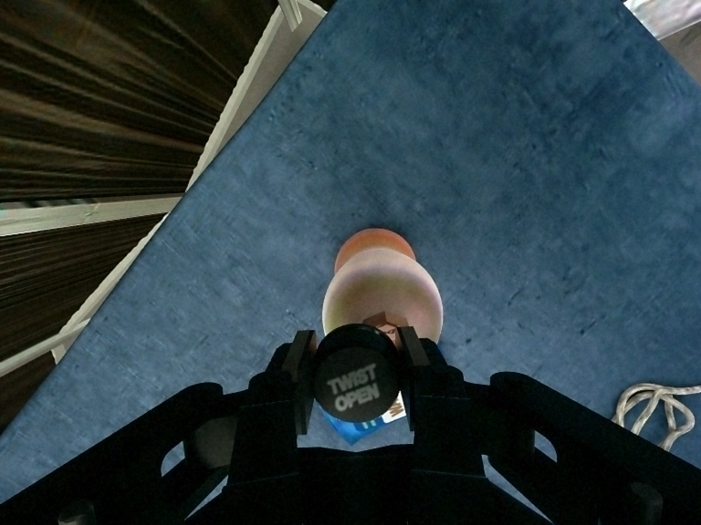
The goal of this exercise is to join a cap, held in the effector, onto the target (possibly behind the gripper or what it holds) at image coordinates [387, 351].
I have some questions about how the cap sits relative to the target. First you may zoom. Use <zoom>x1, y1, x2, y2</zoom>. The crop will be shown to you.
<zoom>270, 240, 470, 440</zoom>
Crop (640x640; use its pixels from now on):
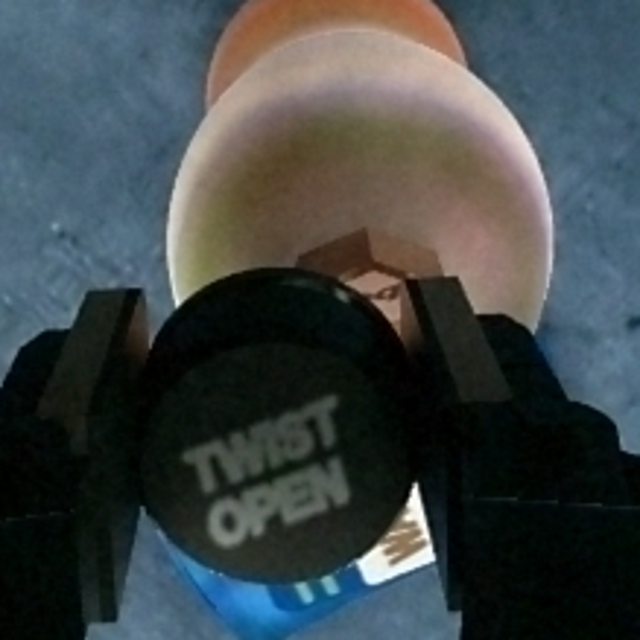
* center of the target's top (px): (376, 357)
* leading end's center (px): (277, 392)
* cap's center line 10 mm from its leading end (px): (277, 434)
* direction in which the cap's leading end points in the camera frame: [0.01, -0.22, 0.97]
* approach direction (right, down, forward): [0.02, -0.20, 0.98]
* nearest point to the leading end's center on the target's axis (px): (385, 409)
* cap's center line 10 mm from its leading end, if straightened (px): (277, 432)
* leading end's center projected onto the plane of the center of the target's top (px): (277, 341)
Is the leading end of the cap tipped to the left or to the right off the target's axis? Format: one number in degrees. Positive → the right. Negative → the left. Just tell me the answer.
0
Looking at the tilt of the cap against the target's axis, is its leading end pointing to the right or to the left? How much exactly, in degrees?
0°
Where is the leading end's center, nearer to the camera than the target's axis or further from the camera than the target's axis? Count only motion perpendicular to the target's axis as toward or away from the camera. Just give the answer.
nearer
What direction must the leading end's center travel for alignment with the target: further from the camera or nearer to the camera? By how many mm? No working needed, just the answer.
3.4 mm further
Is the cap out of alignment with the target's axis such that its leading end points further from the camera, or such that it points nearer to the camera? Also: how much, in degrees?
1° nearer
